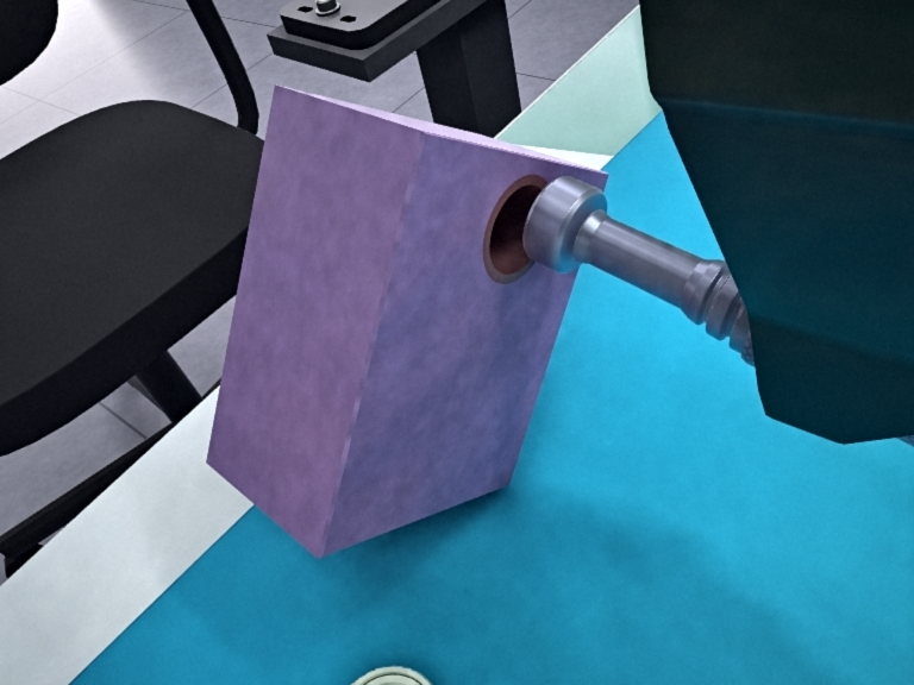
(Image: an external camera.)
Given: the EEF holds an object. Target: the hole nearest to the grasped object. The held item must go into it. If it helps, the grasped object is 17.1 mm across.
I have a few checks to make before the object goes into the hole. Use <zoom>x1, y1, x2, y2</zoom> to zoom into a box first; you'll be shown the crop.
<zoom>440, 60, 780, 400</zoom>
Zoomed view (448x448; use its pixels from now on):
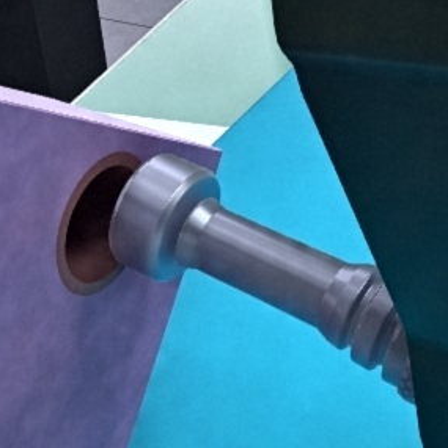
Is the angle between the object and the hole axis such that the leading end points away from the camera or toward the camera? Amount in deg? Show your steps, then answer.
Leading end at (141, 207)
30 mm back along its center line: (327, 293)
If it were straight, that would be at (329, 274)
The difference has a component of 7.2 px away from the camera
At about 2.73 px/mm, that's 7.2 / 2.73 = 2.6 mm
Its rear end leans asin(2.6 / 30) = 5° that way, so its leading end points toward the camera
Answer: Toward, 5 degrees
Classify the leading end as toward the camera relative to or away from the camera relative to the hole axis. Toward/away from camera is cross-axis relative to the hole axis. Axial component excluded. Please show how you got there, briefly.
Leading end at (141, 207), hole at (104, 225)
Gap along the axis ≈ 2.5 mm
Pushed straight in, it lands at (128, 202)
Its miss has a component of 13.5 px away from the camera
Scale that way ≈ 3.69 px/mm
Offset = 13.5 / 3.69 = 3.7 mm
Answer: Away
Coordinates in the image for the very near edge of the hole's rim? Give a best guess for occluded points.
(71, 213)
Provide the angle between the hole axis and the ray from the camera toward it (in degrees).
57 degrees
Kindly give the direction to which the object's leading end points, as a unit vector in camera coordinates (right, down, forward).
[-0.76, -0.46, 0.47]
